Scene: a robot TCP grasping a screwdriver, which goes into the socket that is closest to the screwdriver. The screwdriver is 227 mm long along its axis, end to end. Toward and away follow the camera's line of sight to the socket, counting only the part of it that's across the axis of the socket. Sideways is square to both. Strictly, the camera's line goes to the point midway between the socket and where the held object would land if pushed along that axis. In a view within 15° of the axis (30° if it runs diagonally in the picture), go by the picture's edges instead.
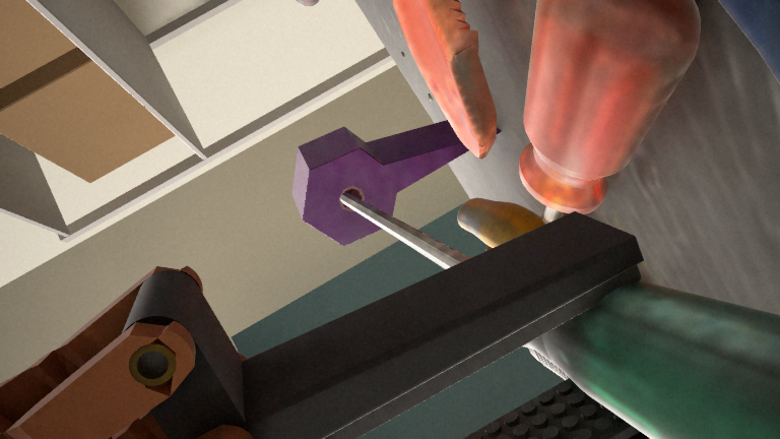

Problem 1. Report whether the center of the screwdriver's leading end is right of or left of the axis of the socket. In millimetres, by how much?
left, 2 mm

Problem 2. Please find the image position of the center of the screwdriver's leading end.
(345, 198)

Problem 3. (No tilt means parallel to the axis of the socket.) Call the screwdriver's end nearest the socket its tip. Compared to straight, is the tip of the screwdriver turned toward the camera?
No

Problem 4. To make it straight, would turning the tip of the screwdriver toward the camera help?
Yes

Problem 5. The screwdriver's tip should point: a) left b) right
b

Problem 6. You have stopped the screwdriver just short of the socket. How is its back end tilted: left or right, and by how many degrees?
Right, 10°

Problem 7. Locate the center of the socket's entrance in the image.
(351, 198)

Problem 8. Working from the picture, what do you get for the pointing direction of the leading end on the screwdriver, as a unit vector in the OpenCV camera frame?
[-0.34, -0.16, 0.93]

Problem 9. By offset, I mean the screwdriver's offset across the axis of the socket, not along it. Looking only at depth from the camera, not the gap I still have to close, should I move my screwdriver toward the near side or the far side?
Toward the far side.

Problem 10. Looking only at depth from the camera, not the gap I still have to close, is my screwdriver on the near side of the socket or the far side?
It's on the near side.

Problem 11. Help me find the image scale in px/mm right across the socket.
2.3

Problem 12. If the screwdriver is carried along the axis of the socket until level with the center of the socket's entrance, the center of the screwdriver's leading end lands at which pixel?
(339, 187)
